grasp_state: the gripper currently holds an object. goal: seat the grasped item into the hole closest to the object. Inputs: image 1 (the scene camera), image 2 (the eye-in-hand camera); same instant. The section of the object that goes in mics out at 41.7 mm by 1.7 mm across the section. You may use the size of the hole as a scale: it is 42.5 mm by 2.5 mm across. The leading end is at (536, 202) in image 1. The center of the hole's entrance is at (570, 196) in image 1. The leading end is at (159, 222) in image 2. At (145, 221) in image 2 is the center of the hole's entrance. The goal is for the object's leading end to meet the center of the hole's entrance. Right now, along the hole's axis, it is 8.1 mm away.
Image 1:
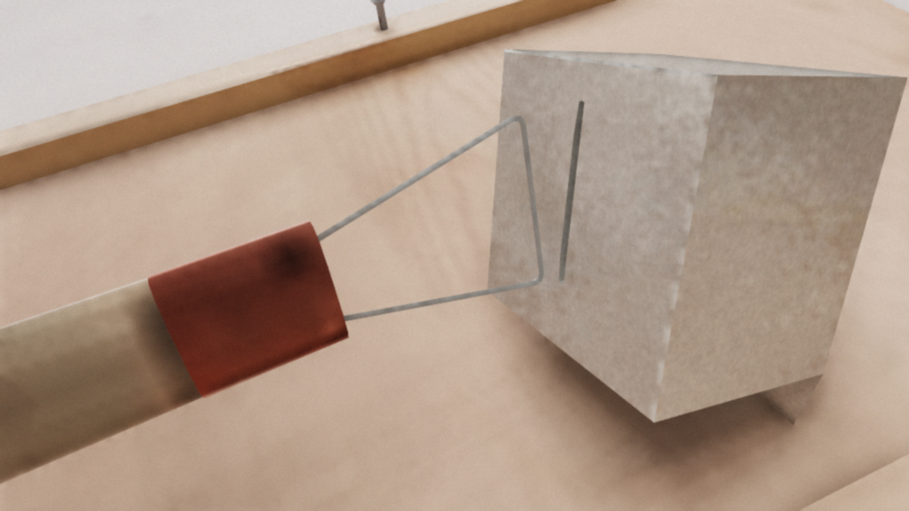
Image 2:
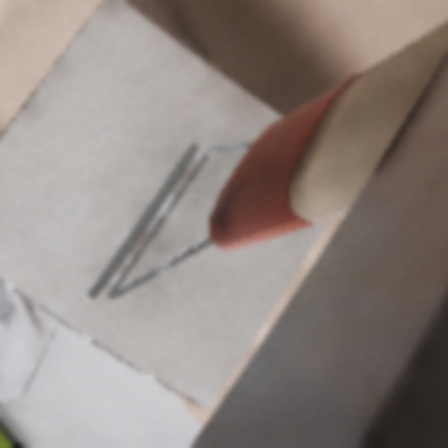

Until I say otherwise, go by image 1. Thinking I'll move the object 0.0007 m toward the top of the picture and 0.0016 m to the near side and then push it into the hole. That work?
Not yet. Swing the object's rear end 14° toward the top of the picture and 6° to the near side, pivoting on its leading end. Turn it 3° counterclockwise, as seen from its rear end. Then make that move, and slide it straight in.
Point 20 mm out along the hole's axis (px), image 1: (492, 203)
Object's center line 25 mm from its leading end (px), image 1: (435, 240)
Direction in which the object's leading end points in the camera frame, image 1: [0.89, -0.35, 0.30]
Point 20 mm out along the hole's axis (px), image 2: (160, 228)
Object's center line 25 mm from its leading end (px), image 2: (202, 205)
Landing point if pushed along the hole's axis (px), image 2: (153, 220)
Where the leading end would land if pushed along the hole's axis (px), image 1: (566, 199)

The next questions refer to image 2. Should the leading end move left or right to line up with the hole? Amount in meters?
Left, 0.0017 m
